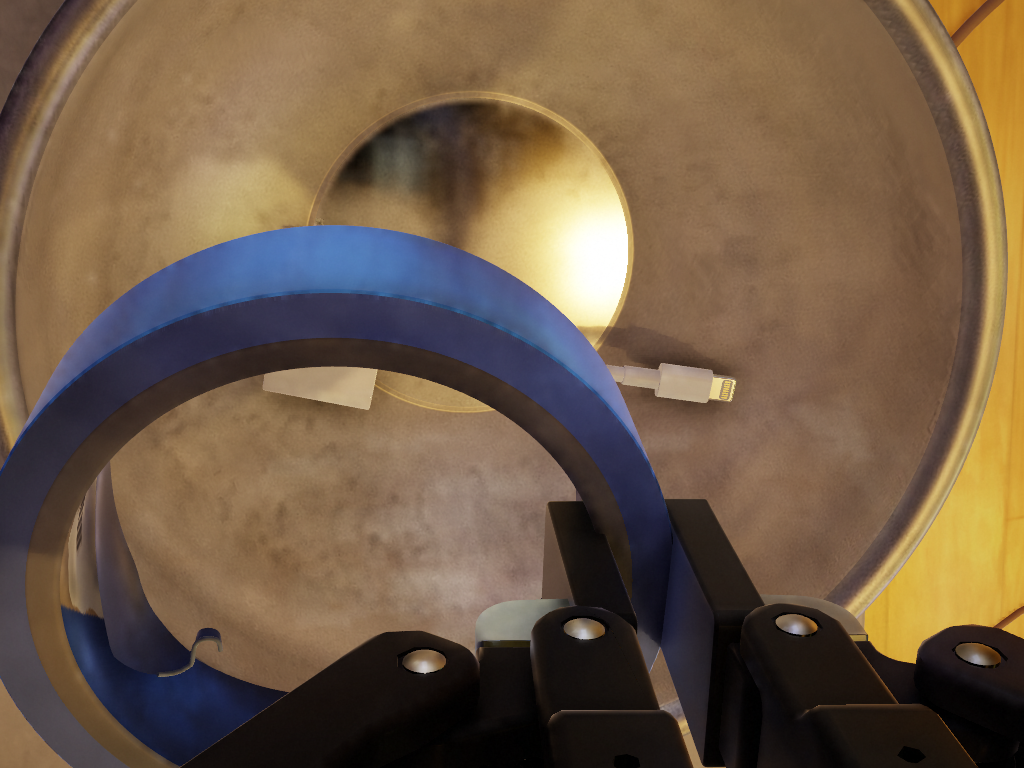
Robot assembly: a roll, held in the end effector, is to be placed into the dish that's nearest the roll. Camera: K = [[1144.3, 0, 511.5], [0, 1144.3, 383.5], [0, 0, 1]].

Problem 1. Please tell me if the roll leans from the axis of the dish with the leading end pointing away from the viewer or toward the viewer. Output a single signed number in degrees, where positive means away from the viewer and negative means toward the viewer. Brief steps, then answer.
Leading end at [342, 513]
20 mm back along its center line: [341, 591]
If it were straight, that would be at [342, 580]
The difference has a component of 11.4 px away from the viewer
At about 6.1 px/mm, that's 11.4 / 6.1 = 1.9 mm
Its tail end leans asin(1.9 / 20) = 5° that way, so its leading end points toward the viewer
Answer: -5
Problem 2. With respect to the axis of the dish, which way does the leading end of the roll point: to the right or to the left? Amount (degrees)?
Right, 2 degrees
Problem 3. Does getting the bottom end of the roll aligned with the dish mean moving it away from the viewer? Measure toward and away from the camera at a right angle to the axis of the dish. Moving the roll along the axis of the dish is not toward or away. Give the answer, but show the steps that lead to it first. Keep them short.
Leading end at [342, 513], dish at [514, 367]
Gap along the axis ≈ 39.6 mm
Pushed straight in, it lands at [343, 414]
Its miss has a component of 16.2 px away from the viewer
Scale that way ≈ 4.87 px/mm
Offset = 16.2 / 4.87 = 3.3 mm
Answer: No
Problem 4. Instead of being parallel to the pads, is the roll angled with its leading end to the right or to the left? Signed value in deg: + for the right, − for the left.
-4
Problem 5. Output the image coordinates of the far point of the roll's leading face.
[395, 735]
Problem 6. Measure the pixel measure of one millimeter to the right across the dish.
5.2
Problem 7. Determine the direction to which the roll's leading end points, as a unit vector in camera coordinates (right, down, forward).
[-0.12, -0.46, 0.88]
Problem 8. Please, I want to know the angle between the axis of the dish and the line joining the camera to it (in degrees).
22 degrees
